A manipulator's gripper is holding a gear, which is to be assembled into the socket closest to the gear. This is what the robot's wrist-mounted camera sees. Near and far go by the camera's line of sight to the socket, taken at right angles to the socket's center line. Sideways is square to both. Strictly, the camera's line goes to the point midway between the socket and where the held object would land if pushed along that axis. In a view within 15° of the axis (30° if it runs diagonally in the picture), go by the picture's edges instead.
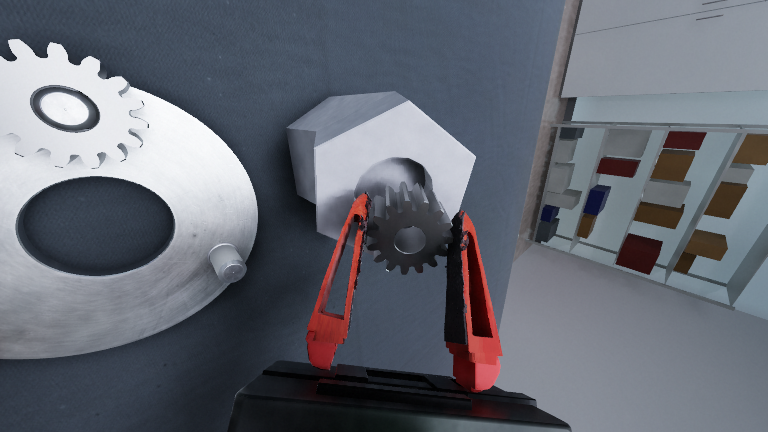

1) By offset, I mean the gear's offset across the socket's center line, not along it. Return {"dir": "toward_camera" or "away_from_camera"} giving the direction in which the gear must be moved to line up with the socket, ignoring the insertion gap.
{"dir": "toward_camera"}
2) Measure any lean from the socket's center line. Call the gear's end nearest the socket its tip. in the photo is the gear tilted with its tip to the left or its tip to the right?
right
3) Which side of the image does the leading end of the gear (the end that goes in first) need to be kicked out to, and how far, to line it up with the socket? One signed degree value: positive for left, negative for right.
6.3°
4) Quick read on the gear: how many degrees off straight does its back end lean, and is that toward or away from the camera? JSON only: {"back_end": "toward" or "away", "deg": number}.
{"back_end": "toward", "deg": 10.5}
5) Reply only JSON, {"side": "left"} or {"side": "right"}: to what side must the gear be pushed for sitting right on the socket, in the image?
{"side": "left"}
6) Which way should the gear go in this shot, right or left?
It should go left.
